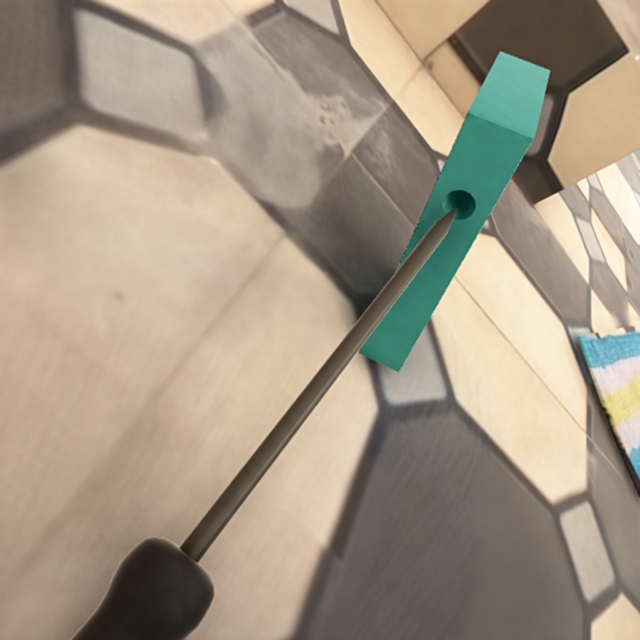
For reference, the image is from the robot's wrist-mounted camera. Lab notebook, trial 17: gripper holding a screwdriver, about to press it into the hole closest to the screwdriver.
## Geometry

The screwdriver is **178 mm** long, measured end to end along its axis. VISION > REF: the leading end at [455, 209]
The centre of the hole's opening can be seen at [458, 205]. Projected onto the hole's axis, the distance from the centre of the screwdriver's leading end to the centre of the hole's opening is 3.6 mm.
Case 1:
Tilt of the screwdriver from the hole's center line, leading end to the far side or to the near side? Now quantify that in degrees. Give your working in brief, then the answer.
Leading end at [455, 209]
50 mm back along its center line: [355, 339]
If it were straight, that would be at [407, 324]
The difference has a component of 42.1 px to the far side
At about 3.25 px/mm, that's 42.1 / 3.25 = 13.0 mm
Its back end leans asin(13.0 / 50) = 15° that way, so its leading end points to the near side
Answer: Near side, 15 deg

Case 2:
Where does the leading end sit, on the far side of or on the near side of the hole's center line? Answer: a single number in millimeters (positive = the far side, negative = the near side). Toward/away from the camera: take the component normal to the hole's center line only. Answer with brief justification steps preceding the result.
Leading end at [455, 209], hole at [458, 205]
Gap along the axis ≈ 3.6 mm
Pushed straight in, it lands at [457, 203]
Its miss has a component of 1.6 px to the near side
Scale that way ≈ 3.31 px/mm
Offset = 1.6 / 3.31 = 0.5 mm
Answer: -0.5

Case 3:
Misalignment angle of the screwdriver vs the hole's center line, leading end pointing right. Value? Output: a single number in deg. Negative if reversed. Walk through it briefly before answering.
Leading end at [455, 209]
50 mm back along its center line: [355, 339]
If it were straight, that would be at [407, 324]
The difference has a component of 44.8 px left
At about 4.63 px/mm, that's 44.8 / 4.63 = 9.7 mm
Its back end leans asin(9.7 / 50) = 11° that way, so its leading end points right
Answer: 11
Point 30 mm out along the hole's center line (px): [434, 264]
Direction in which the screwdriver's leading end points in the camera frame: [0.58, -0.70, 0.42]
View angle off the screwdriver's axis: 46 deg
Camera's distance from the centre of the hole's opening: 14.6 cm
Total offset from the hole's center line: 0.6 mm
